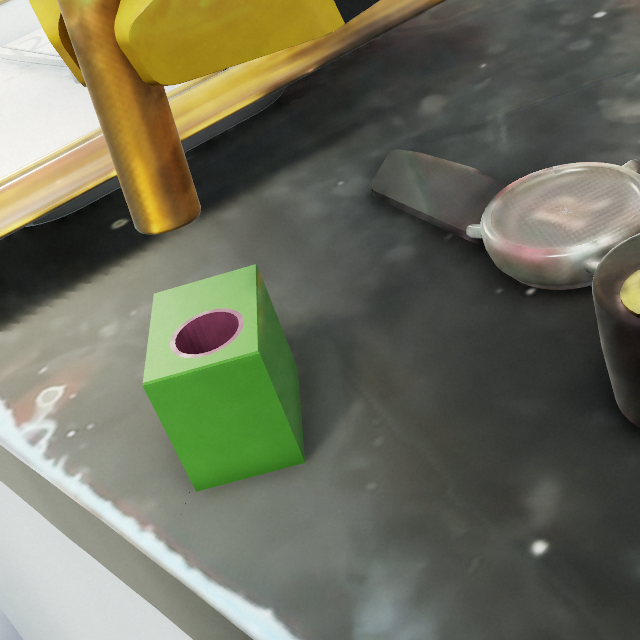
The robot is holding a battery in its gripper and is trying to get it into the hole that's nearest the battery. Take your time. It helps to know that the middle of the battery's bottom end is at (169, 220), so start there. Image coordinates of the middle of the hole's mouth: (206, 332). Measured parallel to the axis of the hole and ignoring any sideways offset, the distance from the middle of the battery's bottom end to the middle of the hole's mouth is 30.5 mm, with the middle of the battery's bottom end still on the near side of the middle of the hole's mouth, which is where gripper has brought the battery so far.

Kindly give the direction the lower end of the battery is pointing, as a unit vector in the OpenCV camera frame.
[0.22, 0.85, 0.47]
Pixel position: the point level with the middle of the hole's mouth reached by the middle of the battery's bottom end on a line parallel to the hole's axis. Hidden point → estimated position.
(218, 334)
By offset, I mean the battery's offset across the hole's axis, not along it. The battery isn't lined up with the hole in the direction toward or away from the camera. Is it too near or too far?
Too near
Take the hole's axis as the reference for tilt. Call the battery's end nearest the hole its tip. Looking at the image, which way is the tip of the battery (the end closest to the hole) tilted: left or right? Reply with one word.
left
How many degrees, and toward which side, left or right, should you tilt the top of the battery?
5 degrees, left
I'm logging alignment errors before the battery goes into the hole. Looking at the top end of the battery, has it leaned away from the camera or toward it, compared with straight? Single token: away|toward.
away
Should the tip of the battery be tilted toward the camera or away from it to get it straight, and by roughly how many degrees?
Away from the camera, 5°
